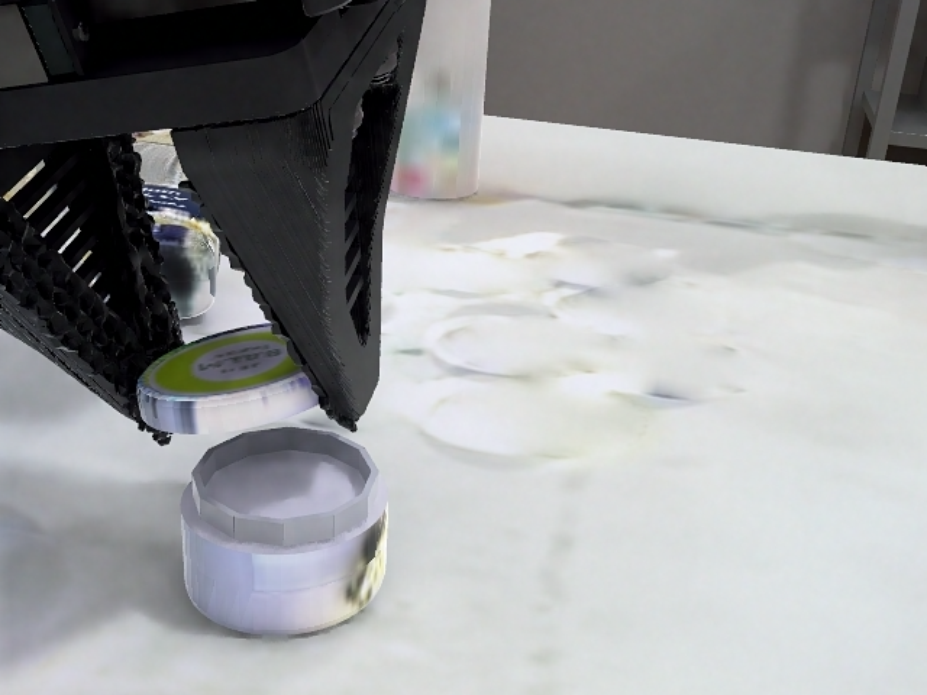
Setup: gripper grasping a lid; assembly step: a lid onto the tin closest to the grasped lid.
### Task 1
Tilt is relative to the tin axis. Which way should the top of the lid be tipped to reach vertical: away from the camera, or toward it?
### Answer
toward
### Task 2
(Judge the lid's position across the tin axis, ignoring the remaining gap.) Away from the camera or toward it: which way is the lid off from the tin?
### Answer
away
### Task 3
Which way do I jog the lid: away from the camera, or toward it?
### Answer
toward
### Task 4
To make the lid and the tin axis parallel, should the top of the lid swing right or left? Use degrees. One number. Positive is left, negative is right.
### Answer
-10.4
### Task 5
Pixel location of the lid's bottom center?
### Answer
(250, 389)
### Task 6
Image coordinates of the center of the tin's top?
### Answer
(285, 471)
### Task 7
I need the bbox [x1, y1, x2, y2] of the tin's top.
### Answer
[193, 426, 378, 522]
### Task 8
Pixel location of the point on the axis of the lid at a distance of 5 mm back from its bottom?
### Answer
(245, 365)
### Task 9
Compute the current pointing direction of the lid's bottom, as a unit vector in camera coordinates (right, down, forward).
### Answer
[0.14, 0.93, 0.35]
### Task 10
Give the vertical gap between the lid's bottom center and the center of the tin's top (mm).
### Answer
12
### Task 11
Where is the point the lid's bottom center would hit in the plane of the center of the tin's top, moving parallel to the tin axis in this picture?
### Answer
(251, 443)
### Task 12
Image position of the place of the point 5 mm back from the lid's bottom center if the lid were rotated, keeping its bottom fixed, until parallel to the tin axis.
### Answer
(249, 366)
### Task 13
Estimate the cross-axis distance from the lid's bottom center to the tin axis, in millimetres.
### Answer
13
